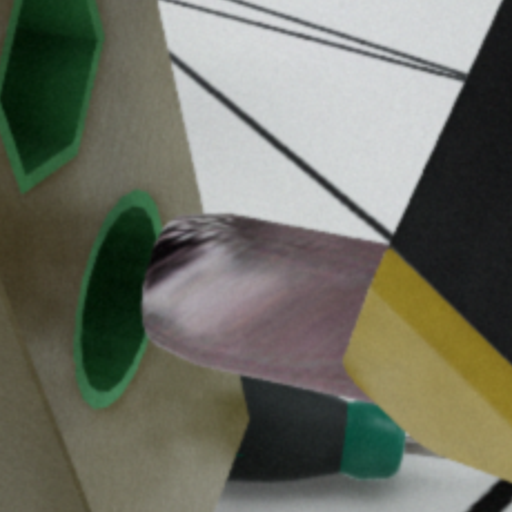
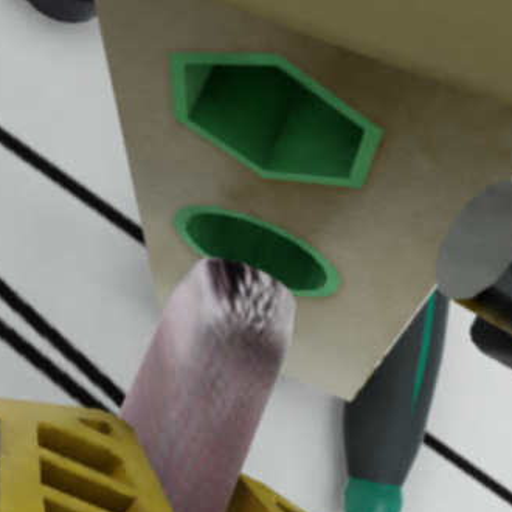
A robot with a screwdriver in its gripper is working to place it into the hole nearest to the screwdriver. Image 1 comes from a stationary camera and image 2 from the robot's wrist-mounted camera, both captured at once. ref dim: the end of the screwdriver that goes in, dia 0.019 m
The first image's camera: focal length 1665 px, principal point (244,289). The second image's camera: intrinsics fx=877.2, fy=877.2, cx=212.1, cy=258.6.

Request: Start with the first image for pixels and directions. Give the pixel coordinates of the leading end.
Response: (155,277)
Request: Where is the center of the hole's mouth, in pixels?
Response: (120,299)
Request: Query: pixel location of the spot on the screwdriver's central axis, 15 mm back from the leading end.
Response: (270,300)
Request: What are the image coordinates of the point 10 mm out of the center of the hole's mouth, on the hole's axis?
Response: (194,314)
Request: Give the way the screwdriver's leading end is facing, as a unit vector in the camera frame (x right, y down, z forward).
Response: [-0.95, -0.19, 0.25]
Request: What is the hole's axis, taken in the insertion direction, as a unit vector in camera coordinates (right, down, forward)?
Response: [-0.94, -0.19, 0.28]
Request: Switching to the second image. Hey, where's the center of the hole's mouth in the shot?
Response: (254,253)
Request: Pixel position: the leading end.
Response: (249,274)
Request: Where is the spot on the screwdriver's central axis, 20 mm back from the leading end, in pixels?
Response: (198,397)
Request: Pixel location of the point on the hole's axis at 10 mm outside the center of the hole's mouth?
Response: (230,309)
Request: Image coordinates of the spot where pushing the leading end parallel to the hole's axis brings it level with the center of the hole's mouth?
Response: (262,244)
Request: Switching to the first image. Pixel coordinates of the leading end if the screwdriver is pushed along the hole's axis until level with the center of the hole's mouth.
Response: (116,269)
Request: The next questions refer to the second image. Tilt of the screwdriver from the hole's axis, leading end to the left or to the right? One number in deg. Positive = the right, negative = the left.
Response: -1.0
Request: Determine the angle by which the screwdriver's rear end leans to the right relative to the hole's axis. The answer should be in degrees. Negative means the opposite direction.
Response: 1.0
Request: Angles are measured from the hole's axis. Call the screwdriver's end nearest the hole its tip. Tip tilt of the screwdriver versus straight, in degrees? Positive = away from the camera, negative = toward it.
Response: -1.5°
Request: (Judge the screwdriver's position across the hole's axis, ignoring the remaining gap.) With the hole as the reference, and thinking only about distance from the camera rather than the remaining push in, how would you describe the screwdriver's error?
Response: Closer to the camera than the target
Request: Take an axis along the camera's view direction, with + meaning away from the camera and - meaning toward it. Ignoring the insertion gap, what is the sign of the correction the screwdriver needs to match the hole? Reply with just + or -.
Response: +
